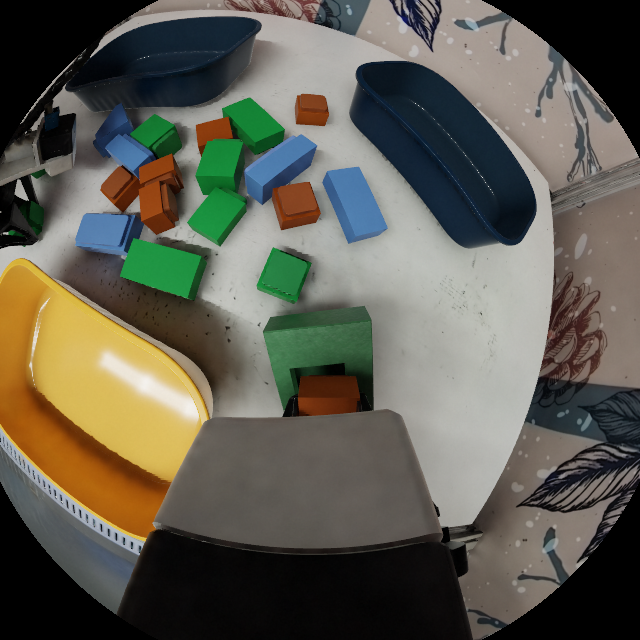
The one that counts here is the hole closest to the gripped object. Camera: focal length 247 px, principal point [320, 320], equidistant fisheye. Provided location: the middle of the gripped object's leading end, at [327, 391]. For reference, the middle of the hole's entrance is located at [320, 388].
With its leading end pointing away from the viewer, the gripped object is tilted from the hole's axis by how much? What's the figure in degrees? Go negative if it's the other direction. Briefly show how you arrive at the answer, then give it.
Leading end at [327, 391]
20 mm back along its center line: [328, 414]
If it were straight, that would be at [328, 413]
The difference has a component of 0.3 px away from the viewer
At about 1.27 px/mm, that's 0.3 / 1.27 = 0.2 mm
Its tail end leans asin(0.2 / 20) = 1° that way, so its leading end points toward the viewer
Final answer: -1

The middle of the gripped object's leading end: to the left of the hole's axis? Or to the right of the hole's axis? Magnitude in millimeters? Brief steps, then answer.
Leading end at [327, 391], hole at [320, 388]
Gap along the axis ≈ 3.6 mm
Pushed straight in, it lands at [327, 388]
Its miss has a component of 7.1 px to the right
Scale that way ≈ 1.58 px/mm
Offset = 7.1 / 1.58 = 4.5 mm
Final answer: right, 4.5 mm

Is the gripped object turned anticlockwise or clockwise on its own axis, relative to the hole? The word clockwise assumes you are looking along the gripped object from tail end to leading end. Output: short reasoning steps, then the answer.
Across its leading end, its midline runs from [306, 391] to [349, 391]
Matched to the hole, that would run from [306, 393] to [349, 389]
So it's rolled about 7° clockwise
Final answer: clockwise

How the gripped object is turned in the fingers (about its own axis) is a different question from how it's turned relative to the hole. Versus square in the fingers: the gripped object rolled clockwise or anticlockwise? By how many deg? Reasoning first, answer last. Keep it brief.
Across its leading end, its midline runs from [306, 391] to [349, 391]
Square in the fingers, that would run from [306, 393] to [349, 390]
So it's rolled about 5° clockwise
Final answer: clockwise, 5°
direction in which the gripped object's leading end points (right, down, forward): [0.01, -0.39, 0.92]
